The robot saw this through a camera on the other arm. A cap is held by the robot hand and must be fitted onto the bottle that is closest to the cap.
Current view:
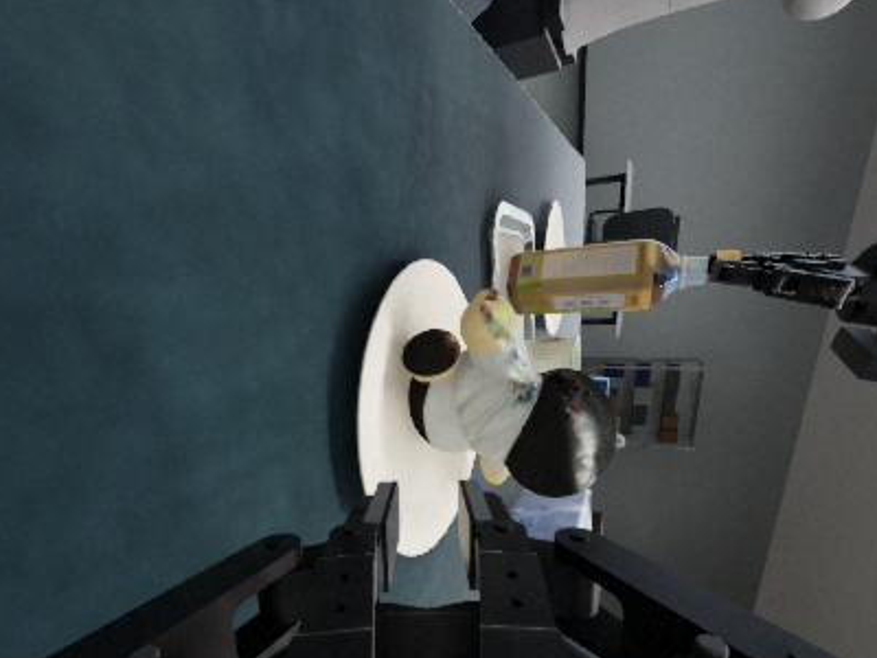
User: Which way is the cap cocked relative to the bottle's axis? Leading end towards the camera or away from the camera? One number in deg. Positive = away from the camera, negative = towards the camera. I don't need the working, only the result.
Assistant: 0
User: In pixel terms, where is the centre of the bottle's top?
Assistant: (705, 270)
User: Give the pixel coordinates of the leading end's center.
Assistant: (713, 267)
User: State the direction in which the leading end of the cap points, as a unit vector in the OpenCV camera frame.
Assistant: [-0.91, -0.16, 0.37]
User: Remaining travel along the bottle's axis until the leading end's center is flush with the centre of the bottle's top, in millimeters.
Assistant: 7.7 mm
